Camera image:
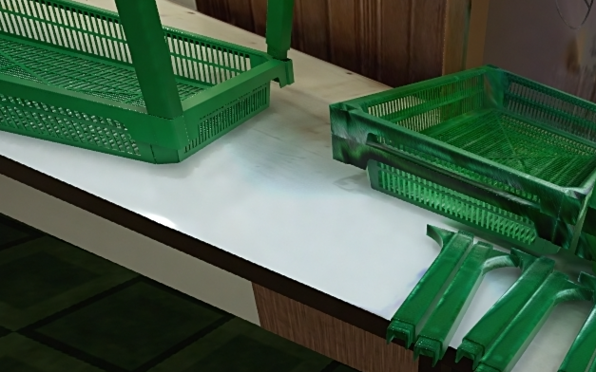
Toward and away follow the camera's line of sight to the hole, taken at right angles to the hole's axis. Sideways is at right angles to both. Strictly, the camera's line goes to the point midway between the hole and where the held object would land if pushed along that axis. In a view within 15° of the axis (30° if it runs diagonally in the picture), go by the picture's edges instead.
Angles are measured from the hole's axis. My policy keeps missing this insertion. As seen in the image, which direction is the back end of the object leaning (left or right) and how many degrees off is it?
Right, 10 degrees

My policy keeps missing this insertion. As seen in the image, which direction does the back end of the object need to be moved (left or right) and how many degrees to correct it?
Left, 10 degrees

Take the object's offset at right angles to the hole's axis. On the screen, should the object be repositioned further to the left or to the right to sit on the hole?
It should be repositioned further to the right.

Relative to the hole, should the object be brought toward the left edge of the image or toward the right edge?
It should be brought toward the right edge.
